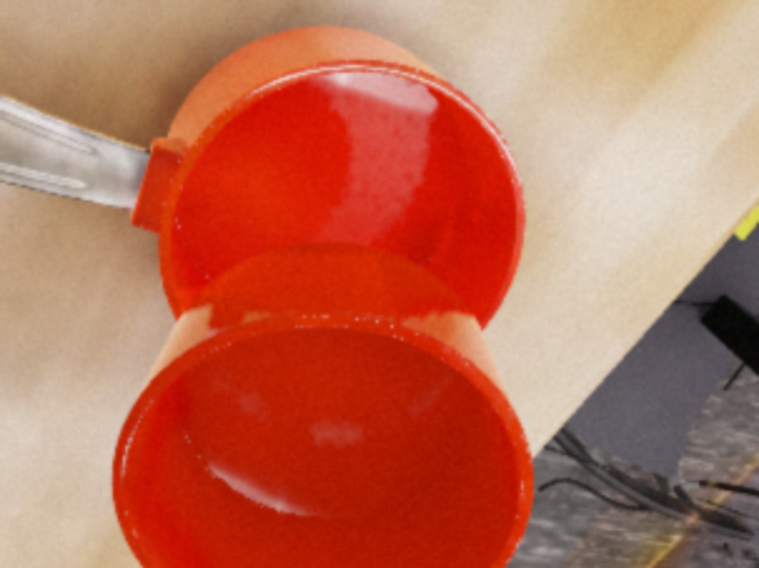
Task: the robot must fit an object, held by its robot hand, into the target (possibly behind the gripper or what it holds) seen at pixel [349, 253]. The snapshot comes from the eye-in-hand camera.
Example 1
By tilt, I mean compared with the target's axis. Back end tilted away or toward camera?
toward

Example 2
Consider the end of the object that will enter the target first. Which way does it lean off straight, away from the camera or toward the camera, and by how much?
Away from the camera, 8°

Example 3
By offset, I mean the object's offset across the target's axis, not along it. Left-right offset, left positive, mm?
13.2 mm

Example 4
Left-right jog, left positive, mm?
-13.2 mm

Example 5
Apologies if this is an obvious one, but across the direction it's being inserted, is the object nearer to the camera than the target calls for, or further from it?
further

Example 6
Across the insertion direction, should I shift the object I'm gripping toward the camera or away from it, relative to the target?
I should shift it toward the camera.

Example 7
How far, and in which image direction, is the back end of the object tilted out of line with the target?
9° to the left

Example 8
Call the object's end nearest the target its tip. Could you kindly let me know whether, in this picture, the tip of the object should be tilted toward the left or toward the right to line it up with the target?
The tip should be tilted toward the left.
